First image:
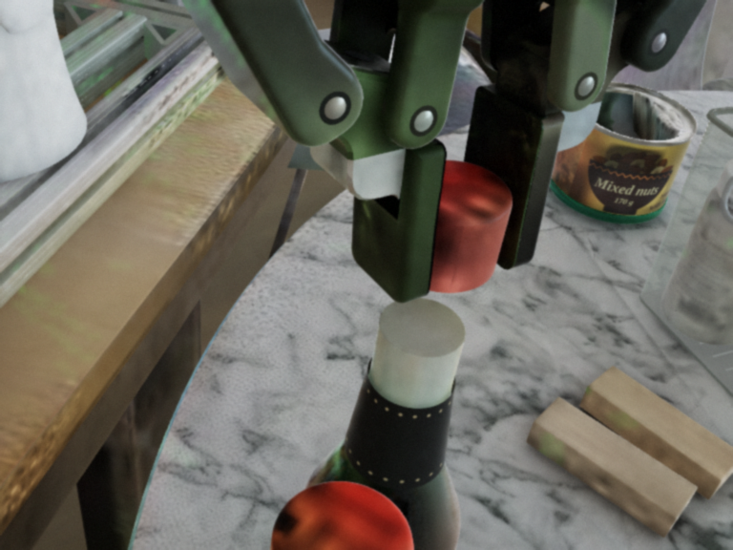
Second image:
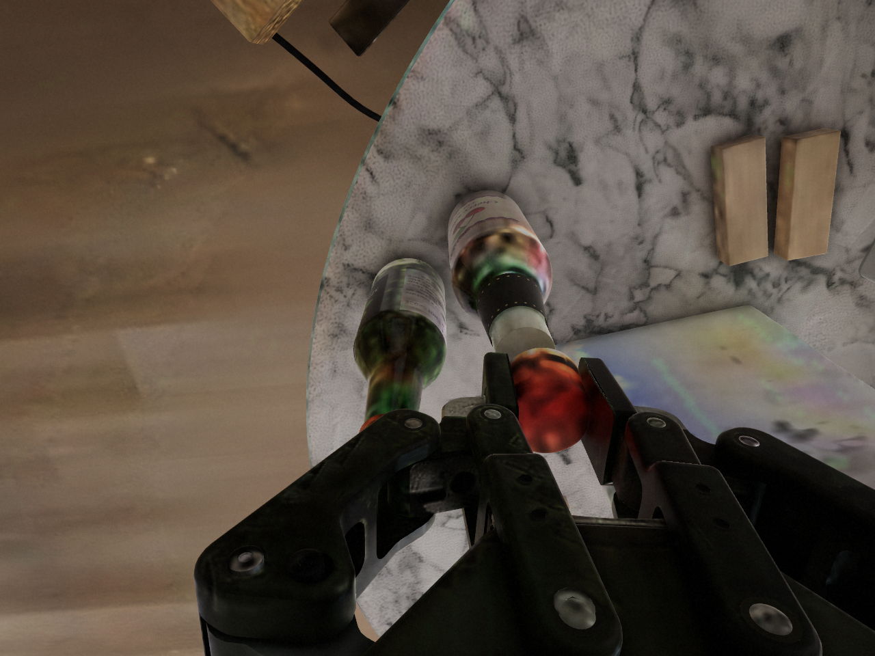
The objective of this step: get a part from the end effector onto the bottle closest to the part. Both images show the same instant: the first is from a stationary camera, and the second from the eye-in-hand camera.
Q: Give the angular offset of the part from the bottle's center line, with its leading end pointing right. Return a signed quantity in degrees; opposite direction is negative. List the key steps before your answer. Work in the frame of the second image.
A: Leading end at (540, 382)
10 mm back along its center line: (544, 399)
If it were straight, that would be at (545, 399)
The difference has a component of 1.1 px left
At about 3.38 px/mm, that's 1.1 / 3.38 = 0.3 mm
Its back end leans asin(0.3 / 10) = 2° that way, so its leading end points right
=> 2
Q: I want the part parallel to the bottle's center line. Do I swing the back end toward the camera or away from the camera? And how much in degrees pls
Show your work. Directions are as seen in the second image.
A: If it were straight, the part would be seen about 33° from end-on
It's seen about 31° from end-on
Its back end leans 33 - 31 = 2° toward the camera, so its leading end points away from the camera
=> 2 degrees away
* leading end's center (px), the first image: (440, 257)
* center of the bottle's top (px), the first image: (422, 325)
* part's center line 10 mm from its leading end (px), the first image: (447, 222)
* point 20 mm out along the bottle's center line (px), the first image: (437, 261)
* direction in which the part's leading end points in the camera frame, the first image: [-0.08, 0.77, 0.64]
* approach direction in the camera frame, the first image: [-0.12, 0.77, 0.63]
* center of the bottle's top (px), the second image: (525, 354)
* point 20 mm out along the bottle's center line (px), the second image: (534, 384)
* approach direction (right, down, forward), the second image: [0.00, -0.43, 0.90]
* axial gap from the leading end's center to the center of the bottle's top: 20.0 mm
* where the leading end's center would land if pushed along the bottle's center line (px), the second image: (530, 352)
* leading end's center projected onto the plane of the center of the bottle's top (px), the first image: (426, 322)
